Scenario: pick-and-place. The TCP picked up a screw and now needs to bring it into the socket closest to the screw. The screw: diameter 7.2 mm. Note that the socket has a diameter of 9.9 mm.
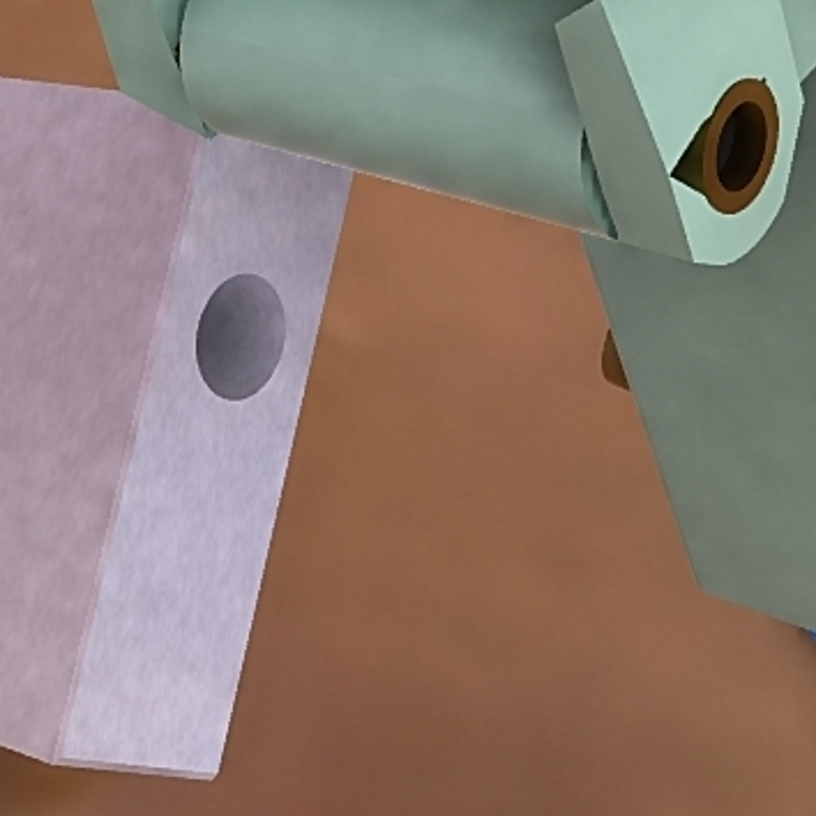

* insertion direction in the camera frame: [-0.72, -0.07, 0.69]
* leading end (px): (630, 335)
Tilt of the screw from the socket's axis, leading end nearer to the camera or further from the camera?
nearer
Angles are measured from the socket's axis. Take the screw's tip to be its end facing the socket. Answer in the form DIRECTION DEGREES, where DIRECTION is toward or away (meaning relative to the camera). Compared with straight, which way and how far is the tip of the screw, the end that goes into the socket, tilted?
toward 10
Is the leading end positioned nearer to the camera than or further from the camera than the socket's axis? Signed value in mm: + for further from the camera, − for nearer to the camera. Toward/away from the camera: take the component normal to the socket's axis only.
1.1
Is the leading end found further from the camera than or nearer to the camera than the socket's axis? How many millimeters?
further, 1.1 mm
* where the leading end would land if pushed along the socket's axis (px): (263, 271)
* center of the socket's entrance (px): (241, 337)
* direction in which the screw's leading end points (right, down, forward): [-0.77, -0.30, 0.56]
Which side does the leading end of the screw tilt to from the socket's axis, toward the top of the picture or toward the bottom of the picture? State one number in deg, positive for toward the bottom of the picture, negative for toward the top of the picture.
-12
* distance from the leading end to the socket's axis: 5.4 mm
